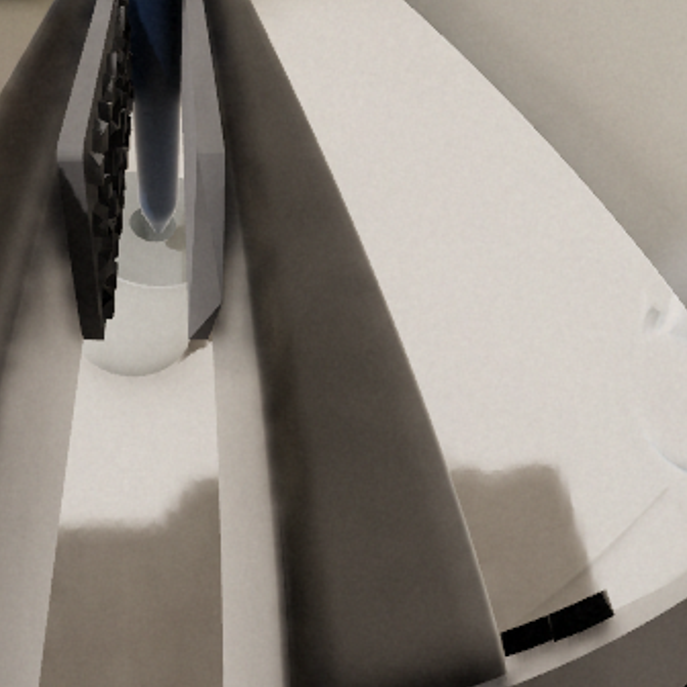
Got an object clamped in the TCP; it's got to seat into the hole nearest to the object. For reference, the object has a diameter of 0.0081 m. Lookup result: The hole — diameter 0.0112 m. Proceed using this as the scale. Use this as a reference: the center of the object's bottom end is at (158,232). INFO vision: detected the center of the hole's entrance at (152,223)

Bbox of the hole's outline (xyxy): [129, 206, 176, 242]
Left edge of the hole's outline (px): (130,218)
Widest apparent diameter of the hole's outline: 47 px
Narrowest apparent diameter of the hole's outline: 35 px
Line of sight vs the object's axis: 30°
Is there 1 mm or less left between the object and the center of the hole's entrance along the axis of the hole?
No
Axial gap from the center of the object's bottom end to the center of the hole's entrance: 7.3 mm
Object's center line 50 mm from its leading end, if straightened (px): (201,43)
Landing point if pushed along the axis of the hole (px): (154,251)
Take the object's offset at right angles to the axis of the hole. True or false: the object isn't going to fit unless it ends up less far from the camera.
False
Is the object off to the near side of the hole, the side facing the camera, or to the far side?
near
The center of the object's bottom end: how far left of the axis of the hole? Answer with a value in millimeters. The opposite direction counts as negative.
-1.7
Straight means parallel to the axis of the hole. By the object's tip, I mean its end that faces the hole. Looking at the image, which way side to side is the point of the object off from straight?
Right
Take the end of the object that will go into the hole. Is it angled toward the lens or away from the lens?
Away from the lens
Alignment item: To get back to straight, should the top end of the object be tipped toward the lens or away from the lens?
The top end should be tipped 10° away from the lens.
